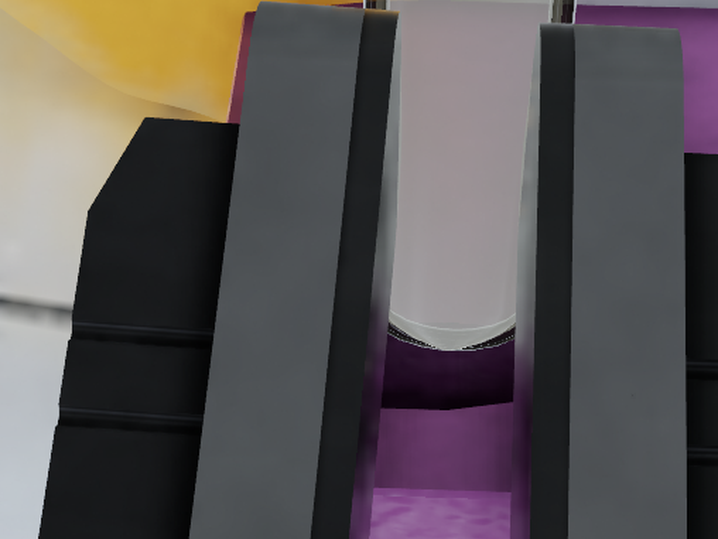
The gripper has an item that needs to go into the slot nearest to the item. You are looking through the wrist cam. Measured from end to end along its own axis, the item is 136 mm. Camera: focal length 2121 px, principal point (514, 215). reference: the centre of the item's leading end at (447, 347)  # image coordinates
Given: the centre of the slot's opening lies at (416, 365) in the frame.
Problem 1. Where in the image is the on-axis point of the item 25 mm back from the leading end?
(465, 69)
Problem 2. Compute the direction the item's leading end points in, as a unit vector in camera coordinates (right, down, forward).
[-0.06, 0.62, 0.79]
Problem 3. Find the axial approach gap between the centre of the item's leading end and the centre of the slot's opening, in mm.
2.5 mm
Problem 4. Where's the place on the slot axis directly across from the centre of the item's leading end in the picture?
(414, 341)
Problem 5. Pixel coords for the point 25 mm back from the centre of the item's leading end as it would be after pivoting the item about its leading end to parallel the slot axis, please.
(433, 69)
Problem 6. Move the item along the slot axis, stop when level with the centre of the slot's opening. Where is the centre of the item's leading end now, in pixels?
(448, 370)
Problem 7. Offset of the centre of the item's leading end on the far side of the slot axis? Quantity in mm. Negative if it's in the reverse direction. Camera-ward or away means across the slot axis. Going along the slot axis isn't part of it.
-0.6
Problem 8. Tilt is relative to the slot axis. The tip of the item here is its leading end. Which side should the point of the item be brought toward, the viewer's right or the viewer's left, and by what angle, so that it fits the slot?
The viewer's right, 4°
